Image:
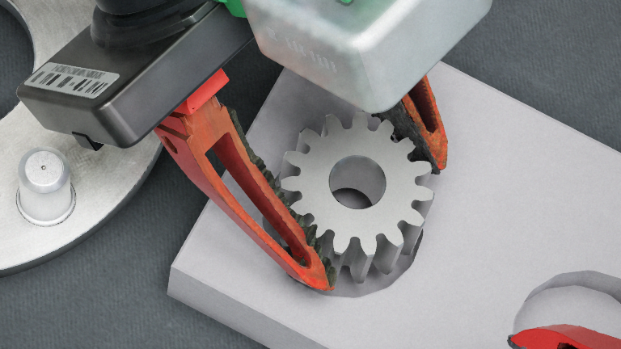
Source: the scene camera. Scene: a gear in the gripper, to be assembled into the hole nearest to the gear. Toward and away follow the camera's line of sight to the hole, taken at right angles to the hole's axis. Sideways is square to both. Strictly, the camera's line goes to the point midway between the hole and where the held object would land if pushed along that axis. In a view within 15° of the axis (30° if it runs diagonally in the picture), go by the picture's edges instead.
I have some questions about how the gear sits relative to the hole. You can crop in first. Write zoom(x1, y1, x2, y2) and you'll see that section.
zoom(190, 39, 500, 349)
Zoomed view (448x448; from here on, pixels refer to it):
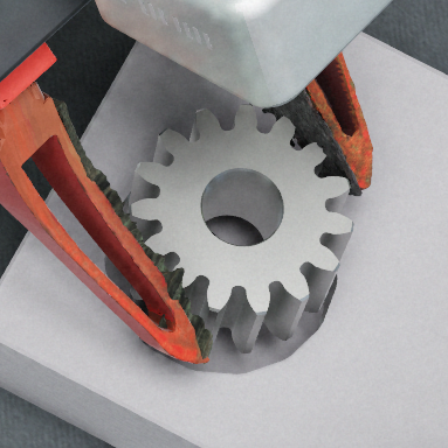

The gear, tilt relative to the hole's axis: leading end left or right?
Right

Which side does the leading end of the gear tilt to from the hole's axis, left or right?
Right

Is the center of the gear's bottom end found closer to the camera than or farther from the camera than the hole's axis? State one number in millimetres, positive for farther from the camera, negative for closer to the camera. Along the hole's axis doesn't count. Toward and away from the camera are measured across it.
2.1

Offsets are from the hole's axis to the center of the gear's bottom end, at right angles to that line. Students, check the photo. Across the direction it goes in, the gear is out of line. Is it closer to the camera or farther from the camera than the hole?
Farther

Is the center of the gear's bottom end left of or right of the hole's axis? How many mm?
Right, 0.4 mm

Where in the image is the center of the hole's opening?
(221, 261)

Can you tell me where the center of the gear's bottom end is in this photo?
(228, 251)

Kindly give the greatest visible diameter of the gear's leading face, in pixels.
215 px

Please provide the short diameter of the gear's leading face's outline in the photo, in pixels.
200 px

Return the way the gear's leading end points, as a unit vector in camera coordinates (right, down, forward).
[-0.09, 0.35, 0.93]

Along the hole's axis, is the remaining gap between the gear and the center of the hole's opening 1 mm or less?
Yes

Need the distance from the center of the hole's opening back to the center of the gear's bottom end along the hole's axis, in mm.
0.9 mm

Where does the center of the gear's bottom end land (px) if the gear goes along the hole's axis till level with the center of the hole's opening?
(227, 253)
